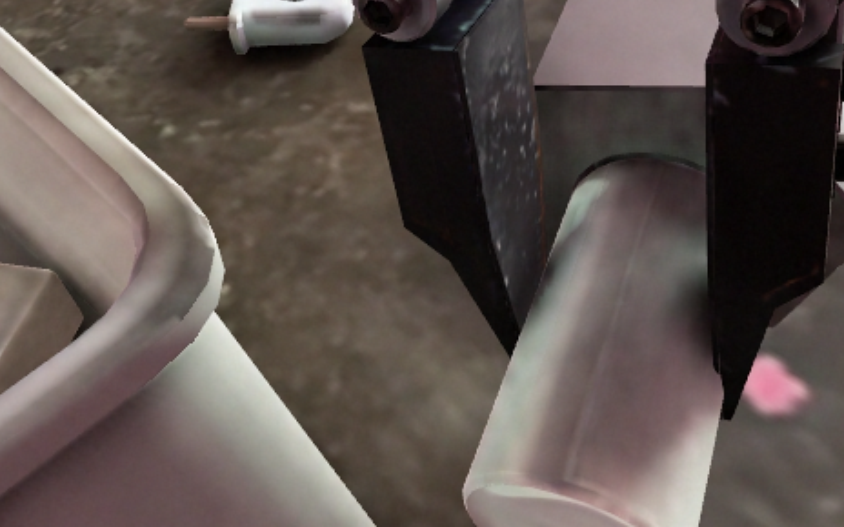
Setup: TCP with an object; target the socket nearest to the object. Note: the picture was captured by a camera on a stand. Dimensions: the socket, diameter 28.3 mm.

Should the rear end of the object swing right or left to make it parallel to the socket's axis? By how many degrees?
Right, 0.4°
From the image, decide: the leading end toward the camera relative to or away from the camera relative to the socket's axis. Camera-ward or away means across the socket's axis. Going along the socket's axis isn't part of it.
Toward
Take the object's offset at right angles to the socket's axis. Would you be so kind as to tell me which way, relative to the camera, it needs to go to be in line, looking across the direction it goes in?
Away from the camera
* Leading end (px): (660, 218)
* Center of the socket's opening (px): (660, 217)
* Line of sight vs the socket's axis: 50.6°
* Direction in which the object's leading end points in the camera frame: [0.36, -0.71, 0.61]
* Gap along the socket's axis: 1.4 mm
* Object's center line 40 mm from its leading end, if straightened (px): (596, 454)
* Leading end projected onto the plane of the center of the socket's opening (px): (662, 211)
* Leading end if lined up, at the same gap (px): (658, 224)
